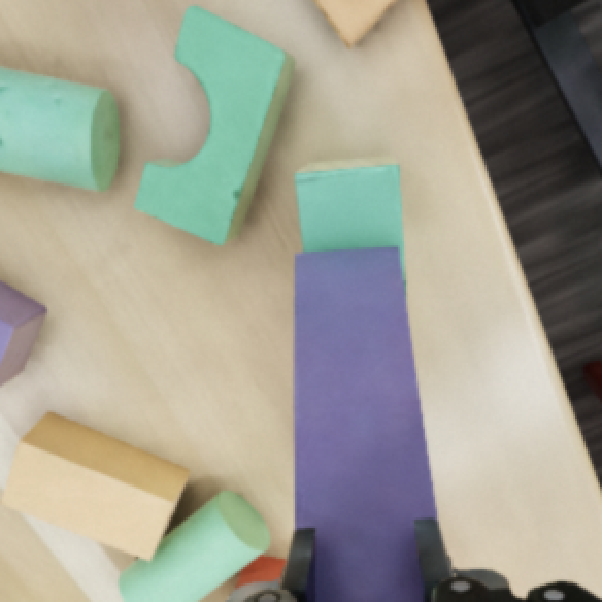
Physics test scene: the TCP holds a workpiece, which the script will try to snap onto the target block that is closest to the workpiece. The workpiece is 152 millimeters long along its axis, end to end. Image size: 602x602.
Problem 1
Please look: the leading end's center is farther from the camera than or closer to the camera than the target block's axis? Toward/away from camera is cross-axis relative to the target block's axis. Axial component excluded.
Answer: closer
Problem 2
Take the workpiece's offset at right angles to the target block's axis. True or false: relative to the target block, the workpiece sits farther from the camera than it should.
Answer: False
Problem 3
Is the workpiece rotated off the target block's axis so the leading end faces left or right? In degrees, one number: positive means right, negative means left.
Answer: 0
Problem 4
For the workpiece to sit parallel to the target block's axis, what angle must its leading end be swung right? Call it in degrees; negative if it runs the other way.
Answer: 0
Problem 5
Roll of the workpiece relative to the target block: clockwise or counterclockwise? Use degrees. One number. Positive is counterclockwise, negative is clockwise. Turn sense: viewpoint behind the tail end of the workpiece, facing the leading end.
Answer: -1
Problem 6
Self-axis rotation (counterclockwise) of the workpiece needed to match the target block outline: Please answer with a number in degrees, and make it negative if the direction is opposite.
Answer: +1
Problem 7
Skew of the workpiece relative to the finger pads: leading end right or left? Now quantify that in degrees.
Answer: 0°
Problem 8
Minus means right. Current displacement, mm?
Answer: 4 mm
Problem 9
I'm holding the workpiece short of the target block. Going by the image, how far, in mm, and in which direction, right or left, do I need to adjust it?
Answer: 4 mm, right
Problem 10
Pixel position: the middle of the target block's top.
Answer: [364, 380]
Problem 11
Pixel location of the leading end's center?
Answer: [354, 351]
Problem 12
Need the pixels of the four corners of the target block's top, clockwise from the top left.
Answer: [292, 172], [400, 164], [420, 543], [335, 548]
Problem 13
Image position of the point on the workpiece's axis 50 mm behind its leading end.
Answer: [351, 395]
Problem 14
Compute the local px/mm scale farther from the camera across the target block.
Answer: 2.5
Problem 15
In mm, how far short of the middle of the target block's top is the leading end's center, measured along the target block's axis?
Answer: Unclear at this size: about 0 to 25 mm. A closer look would settle it.
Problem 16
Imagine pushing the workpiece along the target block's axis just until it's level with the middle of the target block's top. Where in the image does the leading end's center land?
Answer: [354, 350]
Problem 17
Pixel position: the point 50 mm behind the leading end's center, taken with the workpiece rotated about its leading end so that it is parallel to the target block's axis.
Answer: [351, 395]
